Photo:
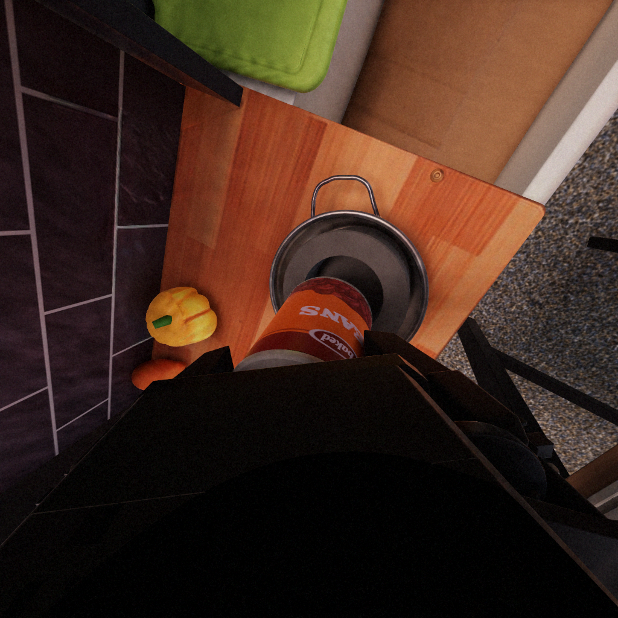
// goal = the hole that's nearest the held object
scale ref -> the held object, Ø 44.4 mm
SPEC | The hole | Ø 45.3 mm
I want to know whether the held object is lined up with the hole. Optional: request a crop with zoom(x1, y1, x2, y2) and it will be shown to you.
zoom(240, 210, 420, 390)
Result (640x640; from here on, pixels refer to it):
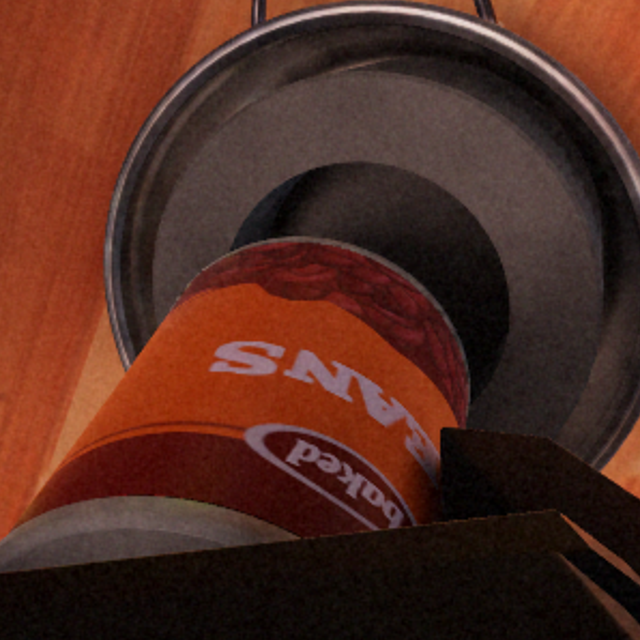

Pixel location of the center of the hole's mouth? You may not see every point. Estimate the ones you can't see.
[358, 308]

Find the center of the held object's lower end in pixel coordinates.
[309, 382]

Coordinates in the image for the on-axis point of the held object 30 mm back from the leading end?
[263, 508]

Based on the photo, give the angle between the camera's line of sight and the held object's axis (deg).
30.7 degrees

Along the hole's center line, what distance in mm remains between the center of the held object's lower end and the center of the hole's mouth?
17.2 mm

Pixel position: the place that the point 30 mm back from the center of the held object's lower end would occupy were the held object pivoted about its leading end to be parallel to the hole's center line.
[237, 475]

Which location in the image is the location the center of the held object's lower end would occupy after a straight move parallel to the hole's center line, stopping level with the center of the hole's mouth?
[339, 344]

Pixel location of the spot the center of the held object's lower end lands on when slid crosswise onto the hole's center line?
[330, 343]

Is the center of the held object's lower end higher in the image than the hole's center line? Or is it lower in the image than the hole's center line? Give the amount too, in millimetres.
Lower, 6.2 mm

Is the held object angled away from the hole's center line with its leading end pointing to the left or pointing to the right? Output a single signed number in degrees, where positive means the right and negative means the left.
-5.8

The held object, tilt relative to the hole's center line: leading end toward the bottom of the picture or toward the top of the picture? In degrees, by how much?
Up, 7.3 degrees
